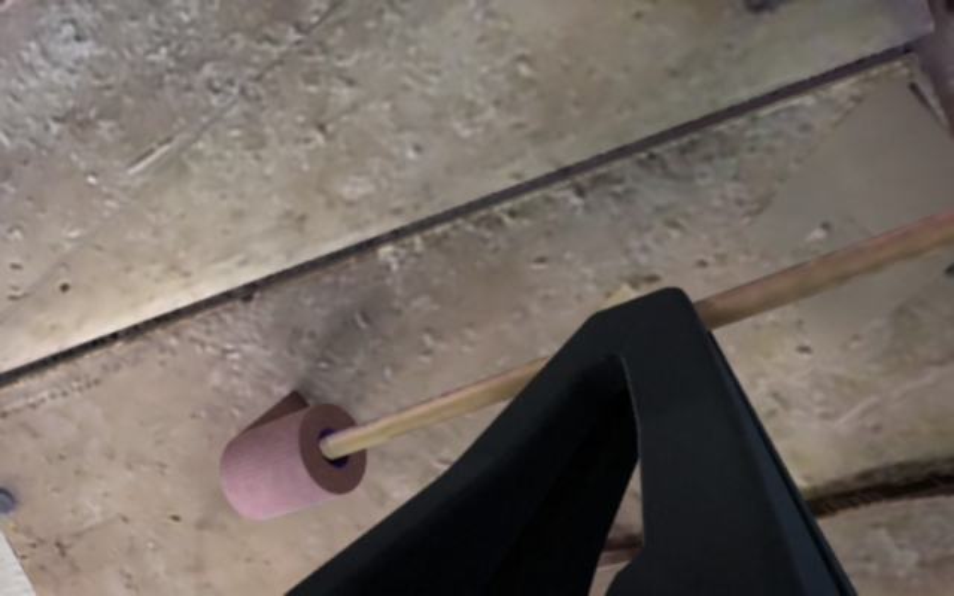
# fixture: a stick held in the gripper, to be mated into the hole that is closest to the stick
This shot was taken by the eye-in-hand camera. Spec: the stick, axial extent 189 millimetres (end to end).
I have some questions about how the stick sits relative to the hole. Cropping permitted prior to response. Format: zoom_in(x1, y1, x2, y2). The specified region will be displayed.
zoom_in(310, 360, 510, 560)
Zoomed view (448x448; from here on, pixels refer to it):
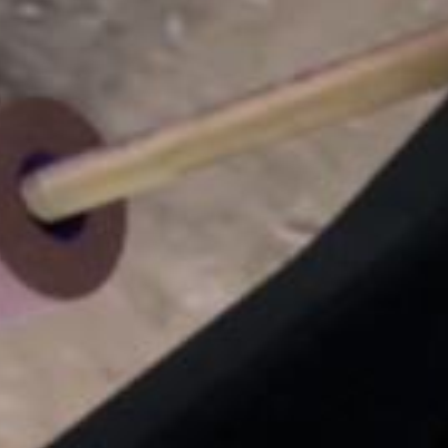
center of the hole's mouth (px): (53, 196)
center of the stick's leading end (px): (40, 196)
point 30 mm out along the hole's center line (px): (352, 91)
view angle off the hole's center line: 47°
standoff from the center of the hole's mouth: 1.1 mm
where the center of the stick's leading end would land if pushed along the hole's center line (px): (30, 200)

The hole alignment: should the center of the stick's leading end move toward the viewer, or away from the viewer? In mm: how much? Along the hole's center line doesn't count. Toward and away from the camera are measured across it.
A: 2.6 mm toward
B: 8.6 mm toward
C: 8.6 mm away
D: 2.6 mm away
D
